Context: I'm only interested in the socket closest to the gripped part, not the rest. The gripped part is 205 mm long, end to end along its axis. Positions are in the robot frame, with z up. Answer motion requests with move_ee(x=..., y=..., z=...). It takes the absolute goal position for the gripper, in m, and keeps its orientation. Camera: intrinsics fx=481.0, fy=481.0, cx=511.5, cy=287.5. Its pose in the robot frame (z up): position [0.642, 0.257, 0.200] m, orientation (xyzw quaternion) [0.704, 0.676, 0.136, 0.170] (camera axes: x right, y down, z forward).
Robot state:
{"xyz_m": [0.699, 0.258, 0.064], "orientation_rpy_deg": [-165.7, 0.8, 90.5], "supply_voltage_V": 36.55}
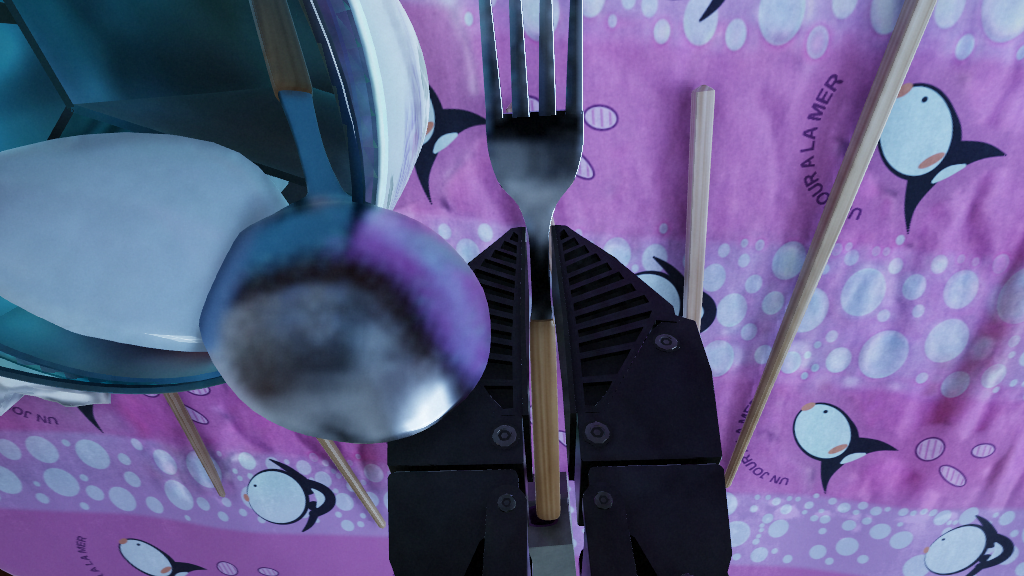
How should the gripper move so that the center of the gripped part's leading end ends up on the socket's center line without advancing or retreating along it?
move_ee(x=0.699, y=0.255, z=0.064)
